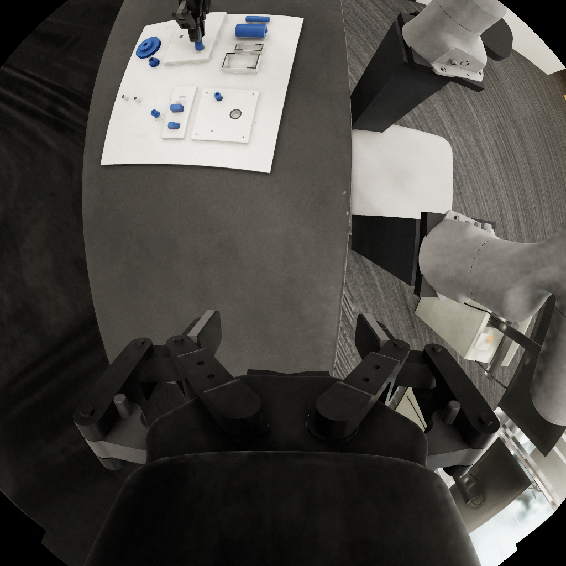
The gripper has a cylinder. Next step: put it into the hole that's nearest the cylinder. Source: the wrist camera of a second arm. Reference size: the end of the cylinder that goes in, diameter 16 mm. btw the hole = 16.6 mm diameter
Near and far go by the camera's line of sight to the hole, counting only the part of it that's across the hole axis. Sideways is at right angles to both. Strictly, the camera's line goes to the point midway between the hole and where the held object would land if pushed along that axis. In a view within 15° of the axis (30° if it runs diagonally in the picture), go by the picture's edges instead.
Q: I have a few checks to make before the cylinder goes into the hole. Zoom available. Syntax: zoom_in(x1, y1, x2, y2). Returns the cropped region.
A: zoom_in(150, 0, 250, 100)
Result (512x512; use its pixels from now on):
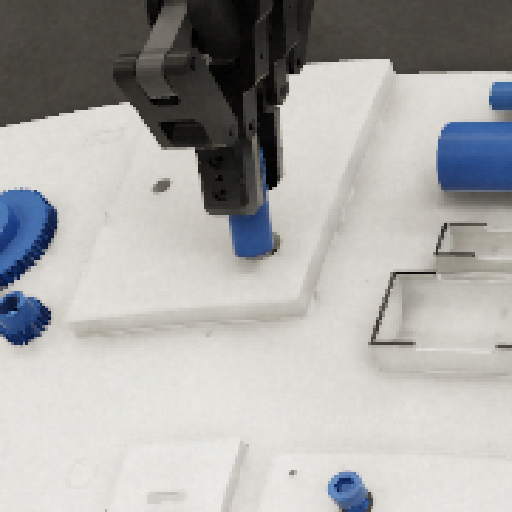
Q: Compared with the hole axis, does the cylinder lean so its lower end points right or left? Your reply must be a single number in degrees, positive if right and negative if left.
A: -16
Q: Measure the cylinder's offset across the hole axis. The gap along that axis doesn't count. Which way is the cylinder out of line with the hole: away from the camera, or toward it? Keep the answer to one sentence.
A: It is out of line toward the camera.
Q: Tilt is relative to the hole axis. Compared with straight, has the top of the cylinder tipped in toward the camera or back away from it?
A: It has tipped 14 degrees back away from the camera.
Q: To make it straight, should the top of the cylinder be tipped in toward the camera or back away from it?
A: It should be tipped 14 degrees in toward the camera.
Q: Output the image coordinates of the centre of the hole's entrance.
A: (260, 246)
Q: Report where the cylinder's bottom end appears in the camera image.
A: (253, 249)
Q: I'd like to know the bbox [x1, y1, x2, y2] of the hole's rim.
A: [241, 231, 281, 261]
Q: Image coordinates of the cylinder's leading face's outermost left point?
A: (234, 255)
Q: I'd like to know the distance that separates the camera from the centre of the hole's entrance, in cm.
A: 58.7 cm
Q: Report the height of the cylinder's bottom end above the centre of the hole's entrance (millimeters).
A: 5.9 mm
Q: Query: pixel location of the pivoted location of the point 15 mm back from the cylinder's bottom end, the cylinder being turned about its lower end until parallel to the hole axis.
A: (242, 229)
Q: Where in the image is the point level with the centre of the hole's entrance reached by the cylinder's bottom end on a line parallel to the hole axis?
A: (258, 257)
